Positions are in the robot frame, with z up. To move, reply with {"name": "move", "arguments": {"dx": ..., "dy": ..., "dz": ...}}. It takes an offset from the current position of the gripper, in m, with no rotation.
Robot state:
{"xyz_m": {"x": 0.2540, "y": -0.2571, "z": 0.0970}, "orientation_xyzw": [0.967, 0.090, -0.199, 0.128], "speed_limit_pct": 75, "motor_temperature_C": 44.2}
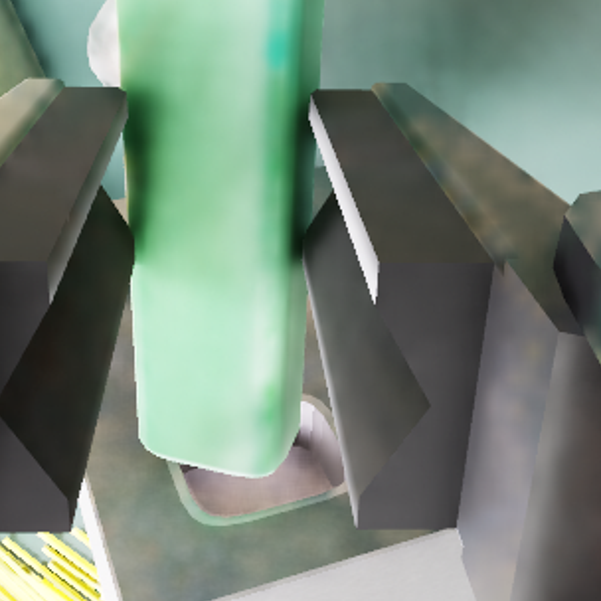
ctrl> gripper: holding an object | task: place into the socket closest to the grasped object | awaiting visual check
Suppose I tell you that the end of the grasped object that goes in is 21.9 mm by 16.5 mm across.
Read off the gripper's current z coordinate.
0.0970
